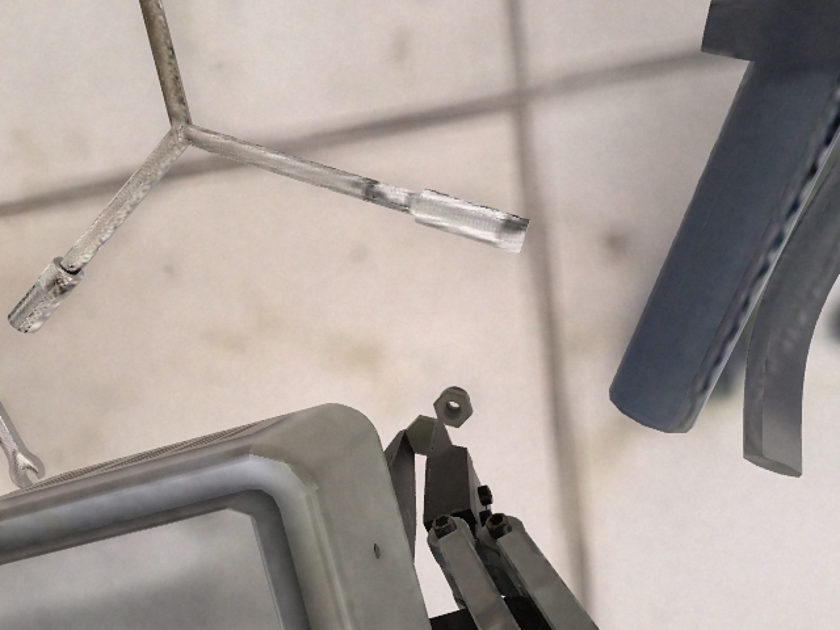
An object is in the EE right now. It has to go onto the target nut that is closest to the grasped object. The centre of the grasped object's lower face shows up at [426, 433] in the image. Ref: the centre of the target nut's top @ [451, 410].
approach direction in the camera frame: [0.23, -0.13, 0.96]
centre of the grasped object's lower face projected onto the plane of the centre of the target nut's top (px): [443, 408]
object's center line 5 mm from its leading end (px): [425, 439]

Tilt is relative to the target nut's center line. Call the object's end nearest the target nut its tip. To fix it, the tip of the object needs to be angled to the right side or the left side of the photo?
It needs to be angled to the right side.

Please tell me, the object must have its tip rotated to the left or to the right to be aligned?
To the right.
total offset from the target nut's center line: 4 mm
